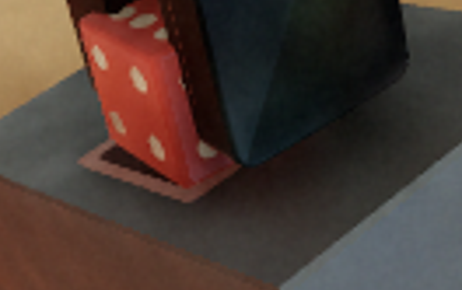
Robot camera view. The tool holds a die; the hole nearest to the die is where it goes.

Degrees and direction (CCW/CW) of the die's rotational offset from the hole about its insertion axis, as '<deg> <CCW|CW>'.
9 CW

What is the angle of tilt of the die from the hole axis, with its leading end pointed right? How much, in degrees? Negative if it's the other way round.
-3

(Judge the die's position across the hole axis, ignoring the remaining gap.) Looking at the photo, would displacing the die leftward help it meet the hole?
Yes

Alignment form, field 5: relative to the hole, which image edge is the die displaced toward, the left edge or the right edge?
Right edge

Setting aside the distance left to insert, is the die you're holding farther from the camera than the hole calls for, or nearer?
Nearer

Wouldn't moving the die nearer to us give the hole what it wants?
No

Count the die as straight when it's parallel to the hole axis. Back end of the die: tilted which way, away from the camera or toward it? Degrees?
Toward the camera, 3°

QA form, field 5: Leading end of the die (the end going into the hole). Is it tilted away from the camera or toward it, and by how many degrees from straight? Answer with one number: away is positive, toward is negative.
3°

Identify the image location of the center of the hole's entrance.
[195, 136]

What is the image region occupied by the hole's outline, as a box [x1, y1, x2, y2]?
[95, 89, 299, 190]

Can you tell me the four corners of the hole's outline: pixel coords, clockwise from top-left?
[95, 158], [199, 89], [299, 113], [190, 190]

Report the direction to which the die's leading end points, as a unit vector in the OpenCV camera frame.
[0.26, 0.90, 0.35]

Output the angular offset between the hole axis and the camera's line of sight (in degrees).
63

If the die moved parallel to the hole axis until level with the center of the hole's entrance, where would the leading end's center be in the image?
[209, 143]
